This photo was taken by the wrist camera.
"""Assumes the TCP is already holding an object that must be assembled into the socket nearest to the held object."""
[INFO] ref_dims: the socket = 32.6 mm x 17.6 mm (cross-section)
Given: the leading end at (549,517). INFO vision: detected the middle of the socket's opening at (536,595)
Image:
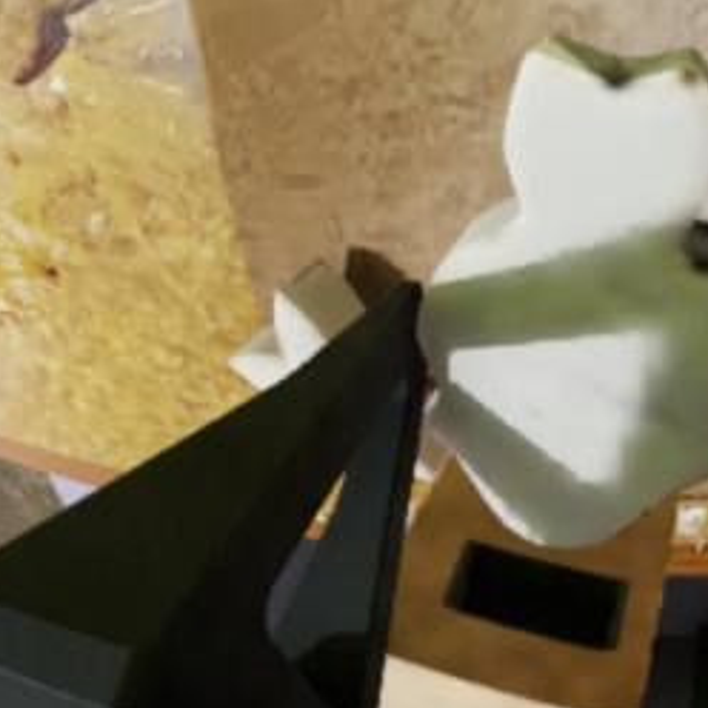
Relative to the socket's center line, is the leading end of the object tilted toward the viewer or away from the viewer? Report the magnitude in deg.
0 degrees
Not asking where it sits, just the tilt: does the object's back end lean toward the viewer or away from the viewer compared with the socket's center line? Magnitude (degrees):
0 degrees
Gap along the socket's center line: 26 mm
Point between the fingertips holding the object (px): (583,317)
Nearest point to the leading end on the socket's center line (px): (551,511)
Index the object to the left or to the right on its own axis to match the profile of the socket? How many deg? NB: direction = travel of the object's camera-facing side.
0 degrees
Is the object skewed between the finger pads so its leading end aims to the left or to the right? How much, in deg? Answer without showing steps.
Left, 7 degrees
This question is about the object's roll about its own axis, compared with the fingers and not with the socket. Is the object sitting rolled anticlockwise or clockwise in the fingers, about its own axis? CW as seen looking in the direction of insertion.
Clockwise
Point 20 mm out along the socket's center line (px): (547,533)
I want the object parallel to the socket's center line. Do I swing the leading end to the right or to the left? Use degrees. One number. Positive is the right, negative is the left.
+1
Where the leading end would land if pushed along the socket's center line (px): (535,601)
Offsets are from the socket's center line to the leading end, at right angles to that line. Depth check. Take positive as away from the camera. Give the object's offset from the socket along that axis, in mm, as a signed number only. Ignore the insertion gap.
-2
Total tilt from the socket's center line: 1 degree
